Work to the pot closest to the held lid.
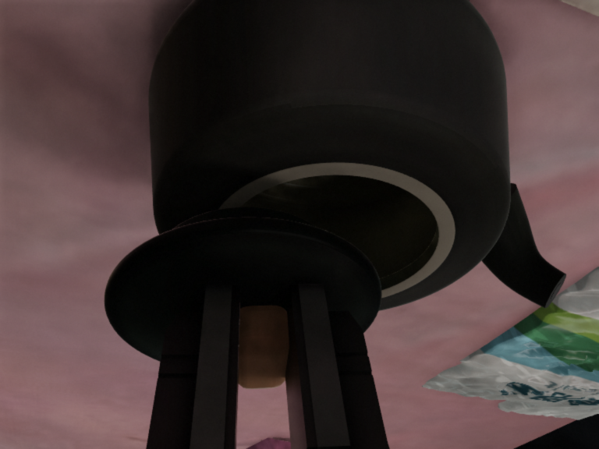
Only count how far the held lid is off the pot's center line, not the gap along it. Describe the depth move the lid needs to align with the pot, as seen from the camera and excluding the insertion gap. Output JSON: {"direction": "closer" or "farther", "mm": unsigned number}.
{"direction": "closer", "mm": 1.3}
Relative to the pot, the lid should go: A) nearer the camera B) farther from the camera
A
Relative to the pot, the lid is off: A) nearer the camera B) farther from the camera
B
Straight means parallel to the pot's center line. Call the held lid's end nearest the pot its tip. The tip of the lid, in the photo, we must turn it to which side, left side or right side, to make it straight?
right
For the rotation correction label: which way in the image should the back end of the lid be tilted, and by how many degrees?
Left, 4°
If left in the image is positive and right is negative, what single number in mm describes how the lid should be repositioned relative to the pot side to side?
-20.1 mm
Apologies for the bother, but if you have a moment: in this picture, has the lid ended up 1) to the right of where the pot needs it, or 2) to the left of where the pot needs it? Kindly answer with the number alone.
2
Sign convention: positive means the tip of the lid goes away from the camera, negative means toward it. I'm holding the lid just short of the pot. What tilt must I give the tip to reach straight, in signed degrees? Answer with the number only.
-3
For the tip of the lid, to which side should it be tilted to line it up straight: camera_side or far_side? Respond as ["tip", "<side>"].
["tip", "camera_side"]
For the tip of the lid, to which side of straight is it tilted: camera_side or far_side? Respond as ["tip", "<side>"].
["tip", "far_side"]
